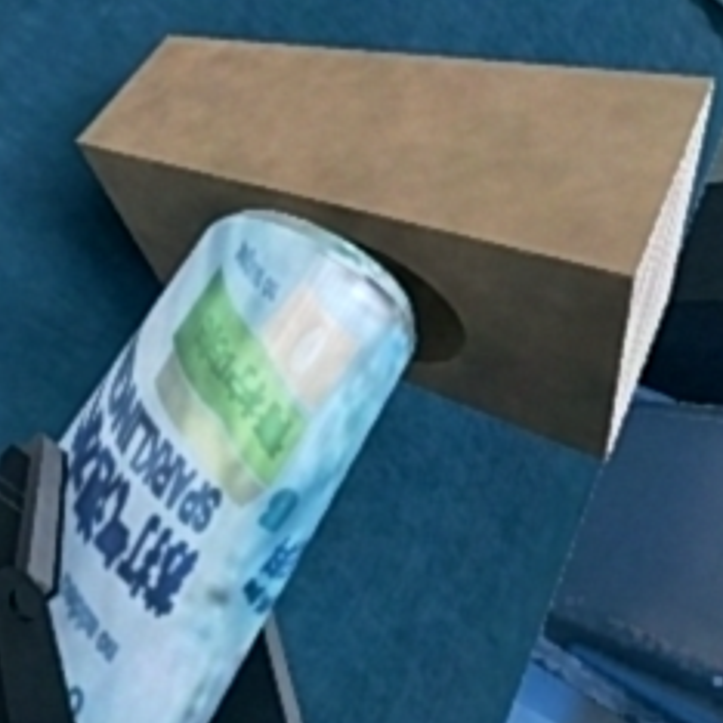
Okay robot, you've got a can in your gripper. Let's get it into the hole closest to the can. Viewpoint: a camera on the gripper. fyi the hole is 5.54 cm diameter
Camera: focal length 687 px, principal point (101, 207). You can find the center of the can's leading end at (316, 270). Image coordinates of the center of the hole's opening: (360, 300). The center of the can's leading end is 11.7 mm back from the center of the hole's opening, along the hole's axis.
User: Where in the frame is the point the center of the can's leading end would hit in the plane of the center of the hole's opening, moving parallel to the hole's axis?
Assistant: (338, 235)
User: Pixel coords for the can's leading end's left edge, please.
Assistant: (230, 221)
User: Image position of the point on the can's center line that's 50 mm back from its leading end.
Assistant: (207, 444)
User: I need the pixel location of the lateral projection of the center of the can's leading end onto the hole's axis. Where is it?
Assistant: (341, 333)
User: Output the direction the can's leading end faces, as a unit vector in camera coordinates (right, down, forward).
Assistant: [0.58, -0.77, 0.28]
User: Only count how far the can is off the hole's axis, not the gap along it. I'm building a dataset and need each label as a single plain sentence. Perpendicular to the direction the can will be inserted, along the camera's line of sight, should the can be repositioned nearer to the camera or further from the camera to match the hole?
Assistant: It should be repositioned further from the camera.
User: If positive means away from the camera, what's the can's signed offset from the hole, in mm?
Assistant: -25.1 mm
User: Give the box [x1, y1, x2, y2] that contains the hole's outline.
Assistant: [270, 233, 466, 362]
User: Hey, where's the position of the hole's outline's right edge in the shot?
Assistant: (458, 355)
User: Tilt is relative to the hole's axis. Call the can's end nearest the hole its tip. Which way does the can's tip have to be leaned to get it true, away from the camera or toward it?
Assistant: Away
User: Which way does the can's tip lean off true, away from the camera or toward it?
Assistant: Toward
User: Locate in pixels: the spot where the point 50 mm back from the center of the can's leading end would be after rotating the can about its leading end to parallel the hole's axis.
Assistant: (208, 441)
